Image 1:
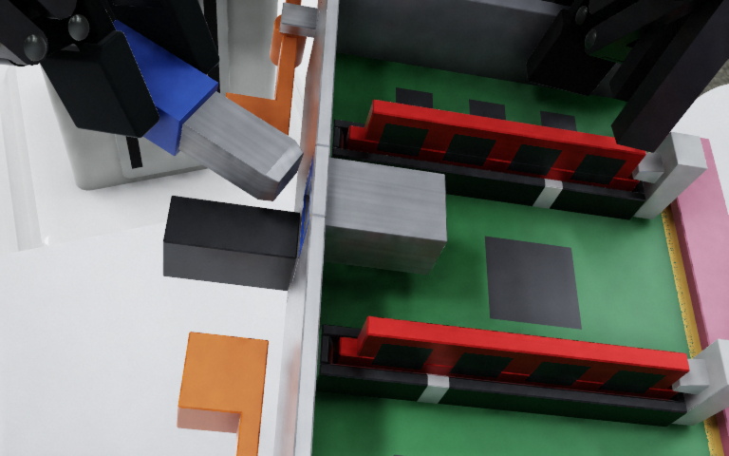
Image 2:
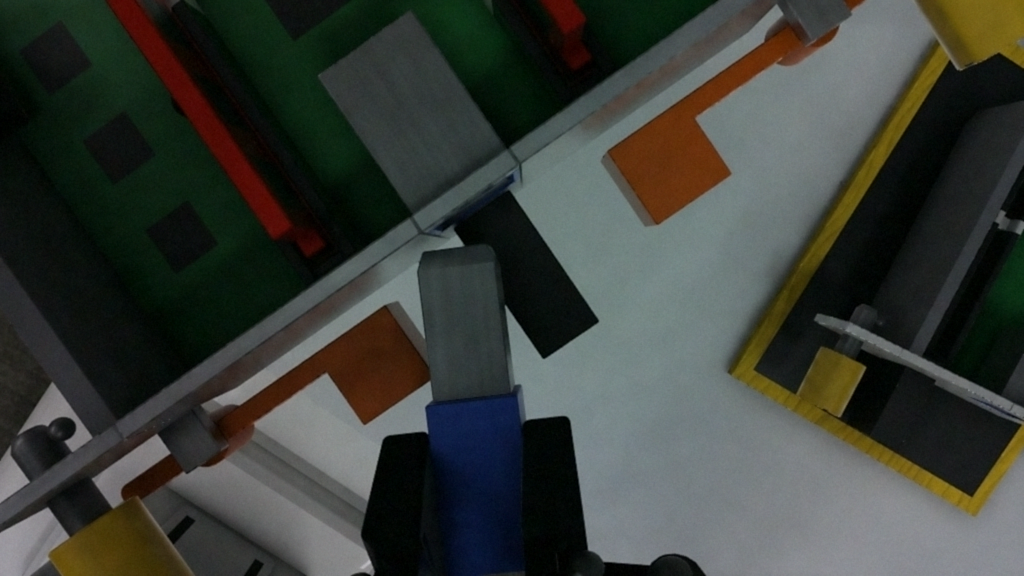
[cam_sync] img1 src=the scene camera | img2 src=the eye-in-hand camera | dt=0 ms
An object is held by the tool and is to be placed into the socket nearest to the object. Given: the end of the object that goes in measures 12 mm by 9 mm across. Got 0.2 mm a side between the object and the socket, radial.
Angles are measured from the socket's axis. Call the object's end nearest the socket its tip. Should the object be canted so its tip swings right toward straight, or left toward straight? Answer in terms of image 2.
Left
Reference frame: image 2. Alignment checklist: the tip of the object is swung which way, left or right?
right
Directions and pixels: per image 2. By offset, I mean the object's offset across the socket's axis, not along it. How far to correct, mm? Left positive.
-6.4 mm
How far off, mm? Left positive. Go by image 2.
6.4 mm
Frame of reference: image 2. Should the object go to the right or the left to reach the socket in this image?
The right
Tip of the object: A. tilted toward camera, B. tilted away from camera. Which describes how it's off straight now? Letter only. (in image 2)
B
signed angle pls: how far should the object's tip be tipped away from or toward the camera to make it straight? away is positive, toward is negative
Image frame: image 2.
-2.2°
